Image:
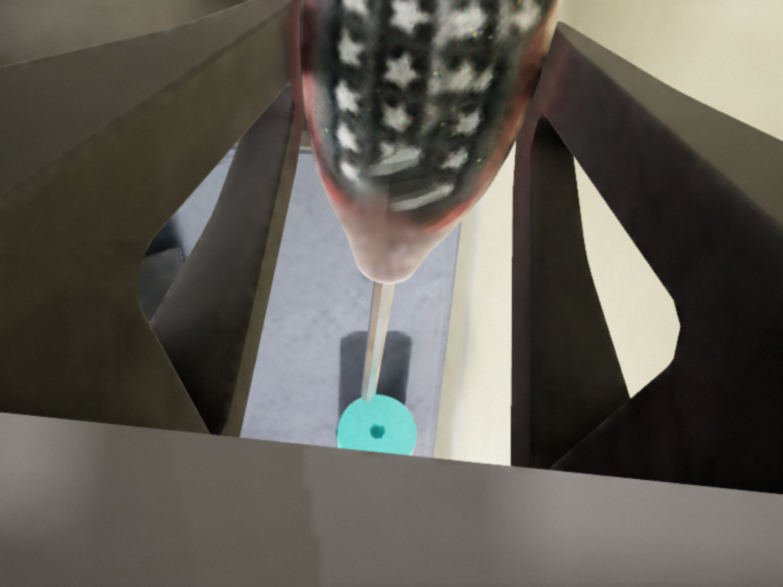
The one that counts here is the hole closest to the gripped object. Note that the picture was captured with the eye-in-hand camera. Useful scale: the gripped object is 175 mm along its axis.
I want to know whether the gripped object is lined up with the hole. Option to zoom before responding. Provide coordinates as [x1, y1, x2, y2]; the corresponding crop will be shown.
[300, 310, 430, 440]
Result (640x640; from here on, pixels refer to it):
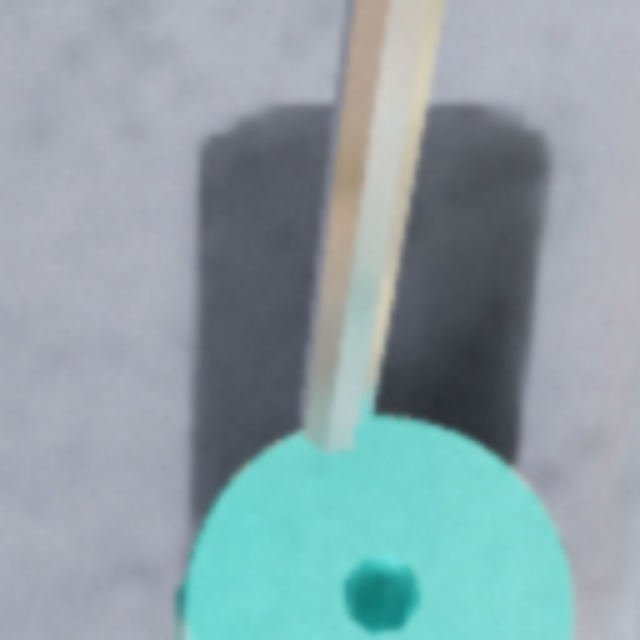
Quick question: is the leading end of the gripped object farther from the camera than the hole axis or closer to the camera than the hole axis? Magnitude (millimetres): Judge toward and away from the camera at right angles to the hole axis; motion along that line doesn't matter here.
Farther, 1.6 mm
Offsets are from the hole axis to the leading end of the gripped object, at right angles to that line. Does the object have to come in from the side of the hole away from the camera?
Yes
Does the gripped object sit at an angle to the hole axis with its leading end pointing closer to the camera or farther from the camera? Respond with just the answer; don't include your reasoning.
Farther
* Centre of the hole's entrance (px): (381, 594)
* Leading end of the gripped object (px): (334, 424)
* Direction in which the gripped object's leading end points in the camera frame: [-0.09, 0.51, 0.85]
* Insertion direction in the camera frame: [-0.08, 0.57, 0.82]
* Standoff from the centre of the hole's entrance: 26.8 mm
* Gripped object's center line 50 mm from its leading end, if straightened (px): (377, 60)
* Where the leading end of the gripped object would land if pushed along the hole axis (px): (317, 565)
